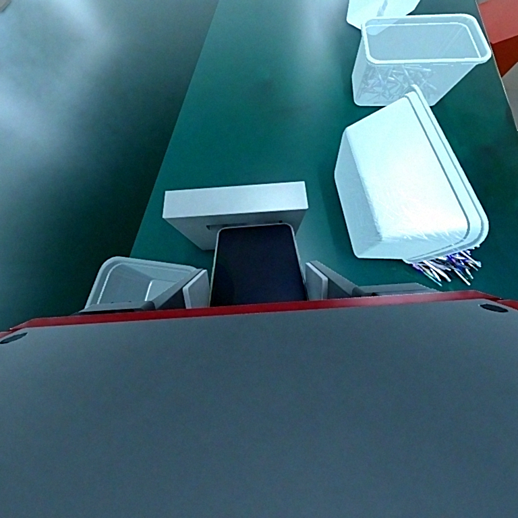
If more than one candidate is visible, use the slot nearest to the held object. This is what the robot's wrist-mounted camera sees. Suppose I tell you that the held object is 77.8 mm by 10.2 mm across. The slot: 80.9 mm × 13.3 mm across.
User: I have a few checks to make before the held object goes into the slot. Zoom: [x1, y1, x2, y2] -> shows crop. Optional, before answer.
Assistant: [170, 170, 370, 370]
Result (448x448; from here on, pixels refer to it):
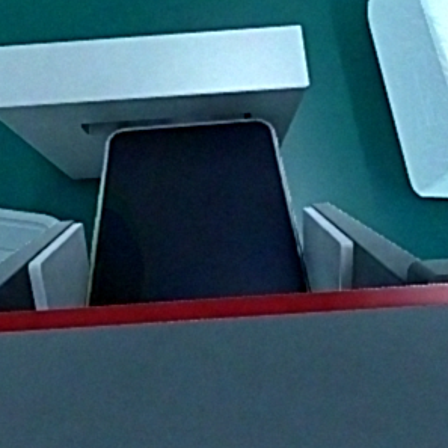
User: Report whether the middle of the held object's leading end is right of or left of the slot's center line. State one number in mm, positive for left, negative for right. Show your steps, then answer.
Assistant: Leading end at (189, 128), slot at (167, 124)
Gap along the axis ≈ 3.0 mm
Pushed straight in, it lands at (189, 123)
Its miss has a component of 22.4 px right
Scale that way ≈ 2.09 px/mm
Offset = 22.4 / 2.09 = 10.7 mm
=> -10.7
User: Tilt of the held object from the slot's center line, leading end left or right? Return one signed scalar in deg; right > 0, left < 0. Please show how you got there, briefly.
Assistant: Leading end at (189, 128)
50 mm back along its center line: (193, 218)
If it were straight, that would be at (194, 232)
The difference has a component of 1.6 px left
At about 2.38 px/mm, that's 1.6 / 2.38 = 0.7 mm
Its tail end leans asin(0.7 / 50) = 1° that way, so its leading end points right
=> 1
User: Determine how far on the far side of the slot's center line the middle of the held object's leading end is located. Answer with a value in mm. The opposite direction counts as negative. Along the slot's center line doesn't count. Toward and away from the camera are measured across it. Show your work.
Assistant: Leading end at (189, 128), slot at (167, 124)
Gap along the axis ≈ 3.0 mm
Pushed straight in, it lands at (189, 123)
Its miss has a component of 1.0 px toward the camera
Scale that way ≈ 0.95 px/mm
Offset = 1.0 / 0.95 = 1.1 mm
=> -1.1
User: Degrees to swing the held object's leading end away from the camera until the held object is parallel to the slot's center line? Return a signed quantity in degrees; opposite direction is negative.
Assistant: -20
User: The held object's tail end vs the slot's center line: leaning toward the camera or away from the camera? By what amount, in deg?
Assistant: 20° toward
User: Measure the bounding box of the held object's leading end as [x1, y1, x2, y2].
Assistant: [117, 116, 261, 140]
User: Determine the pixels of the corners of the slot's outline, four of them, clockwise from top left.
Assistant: (78, 123), (253, 112), (250, 125), (88, 135)
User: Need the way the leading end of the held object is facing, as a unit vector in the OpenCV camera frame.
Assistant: [-0.05, -0.82, 0.57]
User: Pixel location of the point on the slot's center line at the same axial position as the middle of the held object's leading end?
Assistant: (167, 130)
